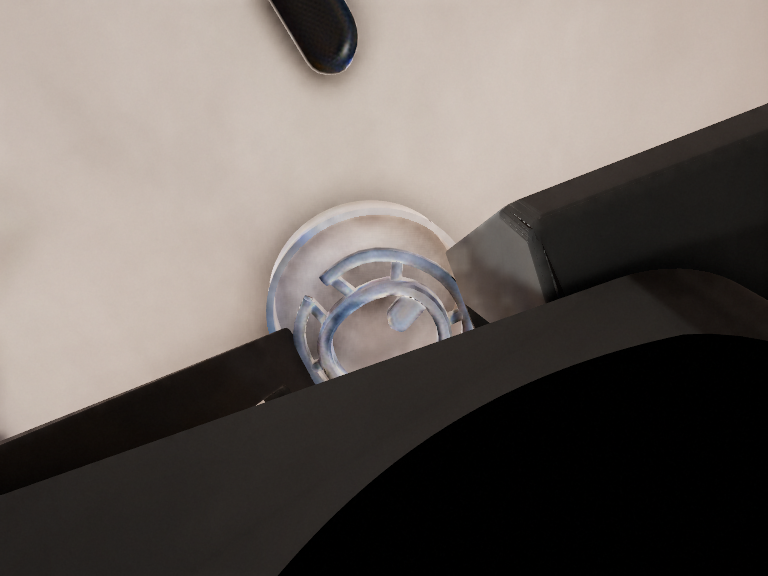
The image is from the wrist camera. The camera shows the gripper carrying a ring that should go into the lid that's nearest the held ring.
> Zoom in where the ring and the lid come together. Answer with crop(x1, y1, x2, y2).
crop(180, 180, 550, 550)
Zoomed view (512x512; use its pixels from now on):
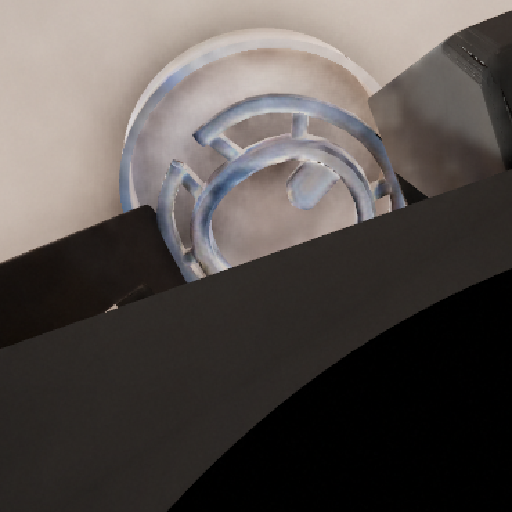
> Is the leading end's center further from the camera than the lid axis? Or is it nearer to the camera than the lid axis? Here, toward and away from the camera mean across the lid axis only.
further
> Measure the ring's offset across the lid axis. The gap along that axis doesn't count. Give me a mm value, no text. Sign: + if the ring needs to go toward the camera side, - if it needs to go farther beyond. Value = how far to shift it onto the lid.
2.4
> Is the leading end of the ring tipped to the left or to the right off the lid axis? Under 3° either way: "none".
right
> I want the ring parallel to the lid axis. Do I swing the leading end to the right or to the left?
left
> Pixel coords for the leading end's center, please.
[278, 215]
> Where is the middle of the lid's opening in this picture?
[268, 181]
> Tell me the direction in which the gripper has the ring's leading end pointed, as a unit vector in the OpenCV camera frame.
[-0.01, -0.39, 0.92]
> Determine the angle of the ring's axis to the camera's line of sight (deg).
28
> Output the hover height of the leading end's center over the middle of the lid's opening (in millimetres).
7.2
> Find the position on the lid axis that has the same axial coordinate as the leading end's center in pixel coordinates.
[276, 201]
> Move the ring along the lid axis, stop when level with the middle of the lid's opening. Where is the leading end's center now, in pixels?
[270, 194]
